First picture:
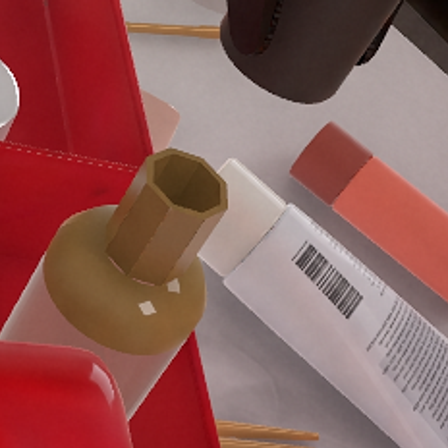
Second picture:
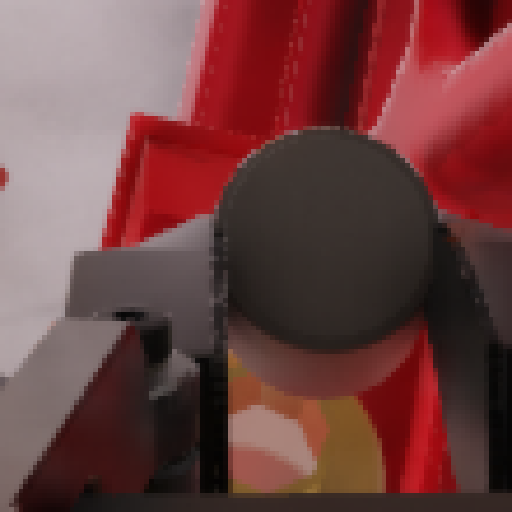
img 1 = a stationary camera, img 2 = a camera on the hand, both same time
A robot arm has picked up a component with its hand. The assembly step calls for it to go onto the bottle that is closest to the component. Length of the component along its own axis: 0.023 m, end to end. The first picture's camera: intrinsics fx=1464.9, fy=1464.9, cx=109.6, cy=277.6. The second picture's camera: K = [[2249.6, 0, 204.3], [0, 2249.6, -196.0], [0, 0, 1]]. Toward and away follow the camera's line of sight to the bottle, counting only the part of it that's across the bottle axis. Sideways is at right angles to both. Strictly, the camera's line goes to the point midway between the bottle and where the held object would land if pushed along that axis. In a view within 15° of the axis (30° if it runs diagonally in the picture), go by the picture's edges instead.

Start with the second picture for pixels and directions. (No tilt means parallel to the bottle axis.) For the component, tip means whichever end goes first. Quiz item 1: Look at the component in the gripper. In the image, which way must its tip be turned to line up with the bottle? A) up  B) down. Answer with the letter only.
B

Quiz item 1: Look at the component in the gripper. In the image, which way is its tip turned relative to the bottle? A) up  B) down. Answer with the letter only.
A

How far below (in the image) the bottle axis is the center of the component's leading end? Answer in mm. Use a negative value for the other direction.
-6.0

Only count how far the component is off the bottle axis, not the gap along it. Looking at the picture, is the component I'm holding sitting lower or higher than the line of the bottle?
higher

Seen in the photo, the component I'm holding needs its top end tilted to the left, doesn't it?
No

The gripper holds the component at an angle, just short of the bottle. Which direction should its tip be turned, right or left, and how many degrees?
Left, 2.5 degrees

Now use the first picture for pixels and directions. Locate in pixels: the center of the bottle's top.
(187, 182)

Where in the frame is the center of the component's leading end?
(276, 59)

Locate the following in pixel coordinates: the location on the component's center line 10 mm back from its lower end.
(307, 13)

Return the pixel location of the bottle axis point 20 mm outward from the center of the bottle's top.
(235, 106)

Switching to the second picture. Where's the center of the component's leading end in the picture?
(319, 294)

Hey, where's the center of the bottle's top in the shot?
(265, 429)

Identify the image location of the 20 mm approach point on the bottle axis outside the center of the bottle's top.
(275, 389)

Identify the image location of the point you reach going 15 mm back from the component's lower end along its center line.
(324, 257)

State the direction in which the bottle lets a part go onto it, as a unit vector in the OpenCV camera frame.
[-0.03, 0.46, 0.89]

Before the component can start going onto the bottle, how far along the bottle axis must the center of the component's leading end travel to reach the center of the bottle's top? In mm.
36.7 mm

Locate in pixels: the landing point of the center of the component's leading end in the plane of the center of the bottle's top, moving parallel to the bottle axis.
(295, 378)

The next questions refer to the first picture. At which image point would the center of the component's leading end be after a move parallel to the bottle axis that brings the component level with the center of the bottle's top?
(182, 207)

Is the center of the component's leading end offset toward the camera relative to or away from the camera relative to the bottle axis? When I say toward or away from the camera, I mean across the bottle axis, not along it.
Toward

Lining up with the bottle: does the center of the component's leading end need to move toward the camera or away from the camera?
Away
